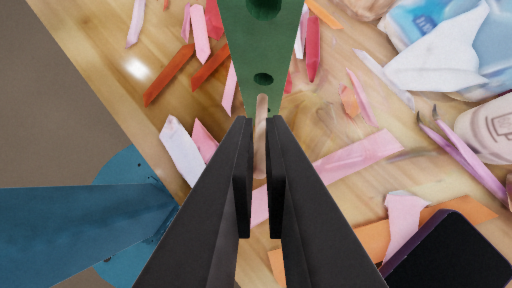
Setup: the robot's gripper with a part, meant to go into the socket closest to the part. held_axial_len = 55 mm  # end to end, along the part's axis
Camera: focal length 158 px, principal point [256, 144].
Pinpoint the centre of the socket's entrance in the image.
[263, 79]

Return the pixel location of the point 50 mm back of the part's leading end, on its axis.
[259, 166]

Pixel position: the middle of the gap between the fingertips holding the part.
[259, 139]

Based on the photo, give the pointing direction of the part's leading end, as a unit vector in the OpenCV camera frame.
[0.05, -0.82, 0.57]

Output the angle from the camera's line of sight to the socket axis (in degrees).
56 degrees

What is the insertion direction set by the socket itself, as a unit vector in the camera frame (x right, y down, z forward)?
[0.14, -0.97, 0.21]

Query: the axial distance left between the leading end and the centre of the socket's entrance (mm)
8 mm

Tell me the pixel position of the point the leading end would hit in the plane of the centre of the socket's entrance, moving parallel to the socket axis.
[264, 85]

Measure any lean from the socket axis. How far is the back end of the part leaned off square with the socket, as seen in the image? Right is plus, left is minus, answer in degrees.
3°

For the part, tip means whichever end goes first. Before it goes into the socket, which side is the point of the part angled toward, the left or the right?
It's angled toward the left.

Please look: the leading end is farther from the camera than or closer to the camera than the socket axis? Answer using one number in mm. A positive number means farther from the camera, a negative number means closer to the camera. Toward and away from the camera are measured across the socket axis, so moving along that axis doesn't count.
6

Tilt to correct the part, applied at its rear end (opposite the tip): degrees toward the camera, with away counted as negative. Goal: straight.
-23°

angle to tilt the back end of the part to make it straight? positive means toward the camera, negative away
-23°
